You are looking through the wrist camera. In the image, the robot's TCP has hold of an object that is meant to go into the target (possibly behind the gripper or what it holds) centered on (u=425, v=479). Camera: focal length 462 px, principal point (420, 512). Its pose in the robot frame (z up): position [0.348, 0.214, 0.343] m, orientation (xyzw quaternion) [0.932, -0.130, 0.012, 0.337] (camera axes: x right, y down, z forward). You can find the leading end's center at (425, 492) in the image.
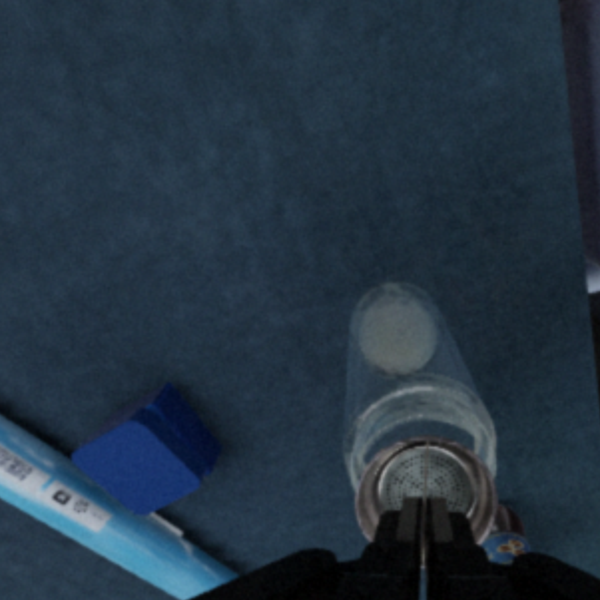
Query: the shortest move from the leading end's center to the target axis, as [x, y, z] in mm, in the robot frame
[0.9, -0.2, 0.0]
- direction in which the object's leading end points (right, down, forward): [0.00, -0.38, 0.92]
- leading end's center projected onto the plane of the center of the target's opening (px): (423, 479)
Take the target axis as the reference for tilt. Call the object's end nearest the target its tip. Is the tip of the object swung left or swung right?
It's swung right.
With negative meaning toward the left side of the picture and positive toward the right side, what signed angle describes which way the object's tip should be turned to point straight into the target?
-3°
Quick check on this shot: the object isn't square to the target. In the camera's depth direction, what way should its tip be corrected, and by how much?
Toward the camera, 17°
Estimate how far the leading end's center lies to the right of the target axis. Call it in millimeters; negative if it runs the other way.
-1
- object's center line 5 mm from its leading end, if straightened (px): (427, 500)
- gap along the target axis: 9 mm
